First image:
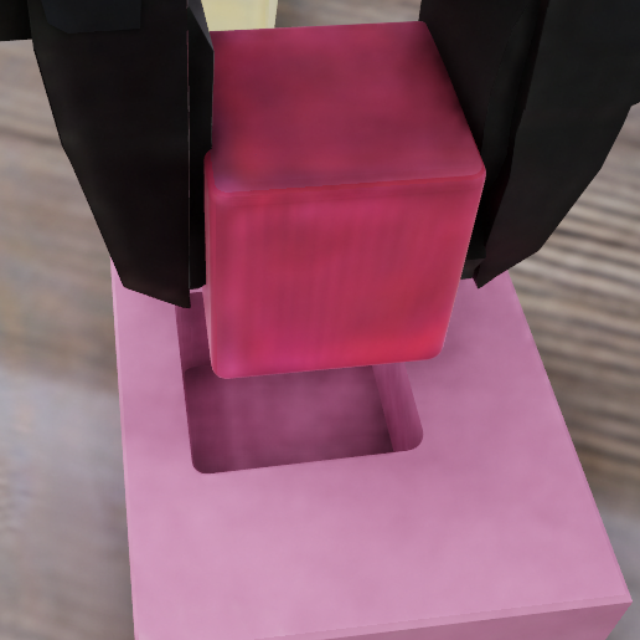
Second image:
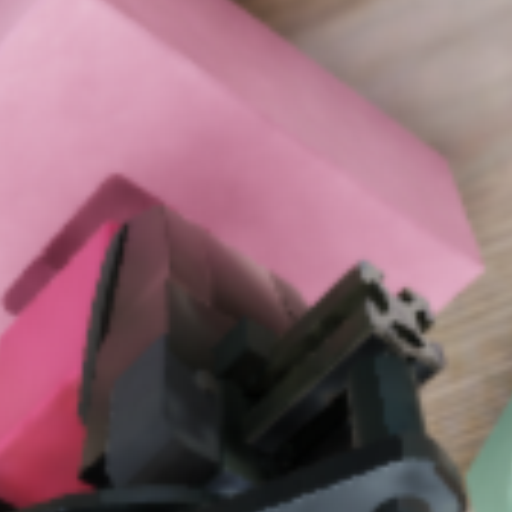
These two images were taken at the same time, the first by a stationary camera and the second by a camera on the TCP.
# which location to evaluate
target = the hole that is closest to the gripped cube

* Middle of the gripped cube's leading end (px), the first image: [312, 287]
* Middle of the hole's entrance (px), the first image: [294, 367]
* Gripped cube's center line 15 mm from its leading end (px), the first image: [320, 199]
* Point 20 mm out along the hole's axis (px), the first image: [301, 267]
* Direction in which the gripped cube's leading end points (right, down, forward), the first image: [-0.04, 0.60, 0.80]
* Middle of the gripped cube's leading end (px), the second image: [131, 333]
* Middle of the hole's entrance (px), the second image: [136, 292]
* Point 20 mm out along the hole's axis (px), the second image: [135, 379]
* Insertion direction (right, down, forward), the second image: [0.00, -0.48, 0.88]
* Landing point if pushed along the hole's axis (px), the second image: [132, 275]
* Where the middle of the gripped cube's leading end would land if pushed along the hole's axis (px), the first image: [306, 353]
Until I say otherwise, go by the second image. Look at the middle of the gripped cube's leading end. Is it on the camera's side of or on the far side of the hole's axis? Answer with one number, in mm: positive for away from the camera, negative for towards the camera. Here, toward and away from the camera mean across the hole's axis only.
-3.3
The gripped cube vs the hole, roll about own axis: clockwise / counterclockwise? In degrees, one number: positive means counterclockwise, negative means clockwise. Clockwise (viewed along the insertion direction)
-1
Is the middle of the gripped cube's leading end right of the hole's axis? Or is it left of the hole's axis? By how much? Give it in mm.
0.6 mm left
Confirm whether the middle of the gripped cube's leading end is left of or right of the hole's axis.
Left
